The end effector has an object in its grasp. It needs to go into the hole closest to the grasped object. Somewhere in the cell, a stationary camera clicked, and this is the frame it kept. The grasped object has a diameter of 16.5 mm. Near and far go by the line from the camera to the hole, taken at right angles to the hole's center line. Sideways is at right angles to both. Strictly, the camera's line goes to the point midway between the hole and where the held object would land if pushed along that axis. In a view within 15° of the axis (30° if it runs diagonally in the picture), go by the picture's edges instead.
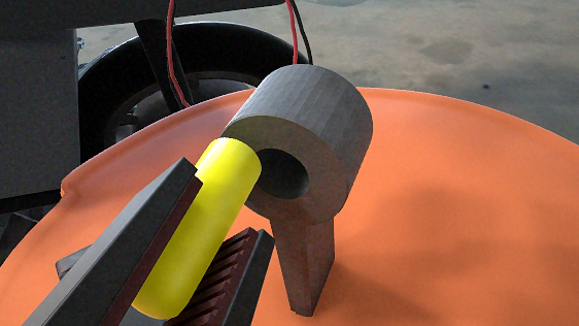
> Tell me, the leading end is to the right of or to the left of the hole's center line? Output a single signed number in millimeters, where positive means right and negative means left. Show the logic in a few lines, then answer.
Leading end at x=234, y=159, hole at x=278, y=174
Gap along the axis ≈ 3.2 mm
Pushed straight in, it lands at x=239, y=153
Its miss has a component of 44.6 px left
Scale that way ≈ 3.5 px/mm
Offset = 44.6 / 3.5 = 12.7 mm
=> -12.7
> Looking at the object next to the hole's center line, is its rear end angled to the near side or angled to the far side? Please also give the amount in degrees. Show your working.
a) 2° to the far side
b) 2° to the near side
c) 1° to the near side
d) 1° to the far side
If it were straight, the object would be seen about 47° from end-on
It's seen about 48° from end-on
Its rear end leans 48 - 47 = 1° to the far side, so its leading end points to the near side
=> d
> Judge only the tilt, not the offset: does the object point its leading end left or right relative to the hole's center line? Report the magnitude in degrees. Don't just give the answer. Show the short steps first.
Leading end at x=234, y=159
30 mm back along its center line: x=186, y=239
If it were straight, that would be at x=181, y=234
The difference has a component of 6.8 px right
At about 4.15 px/mm, that's 6.8 / 4.15 = 1.6 mm
Its rear end leans asin(1.6 / 30) = 3° that way, so its leading end points left
=> left, 3°
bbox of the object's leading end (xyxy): [208, 136, 262, 181]
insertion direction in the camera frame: [0.39, -0.57, 0.72]
